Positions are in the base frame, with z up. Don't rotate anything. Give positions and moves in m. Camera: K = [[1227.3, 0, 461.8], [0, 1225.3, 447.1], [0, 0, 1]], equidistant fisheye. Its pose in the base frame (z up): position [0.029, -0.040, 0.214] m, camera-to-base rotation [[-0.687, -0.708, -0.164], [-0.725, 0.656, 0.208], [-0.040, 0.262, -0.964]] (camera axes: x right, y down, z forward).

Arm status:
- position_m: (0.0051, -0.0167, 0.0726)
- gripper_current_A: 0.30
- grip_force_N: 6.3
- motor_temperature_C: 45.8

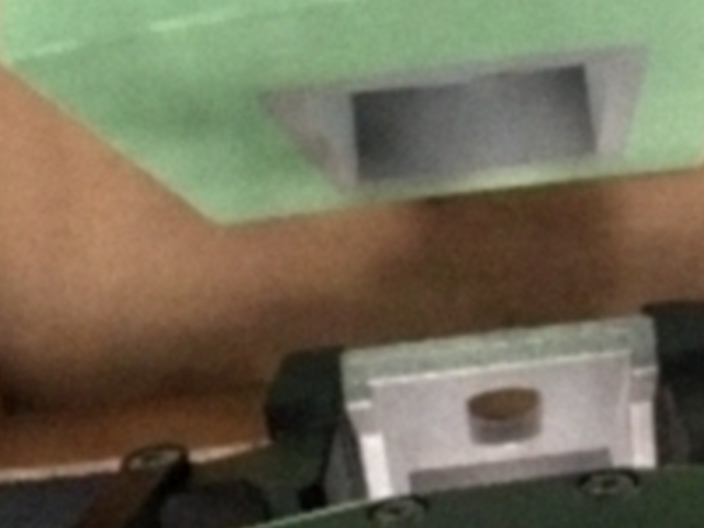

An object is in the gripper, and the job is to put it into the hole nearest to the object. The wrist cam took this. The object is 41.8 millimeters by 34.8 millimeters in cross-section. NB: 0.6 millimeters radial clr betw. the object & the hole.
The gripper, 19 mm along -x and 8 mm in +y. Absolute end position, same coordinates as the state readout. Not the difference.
(-0.0139, -0.0087, 0.0726)
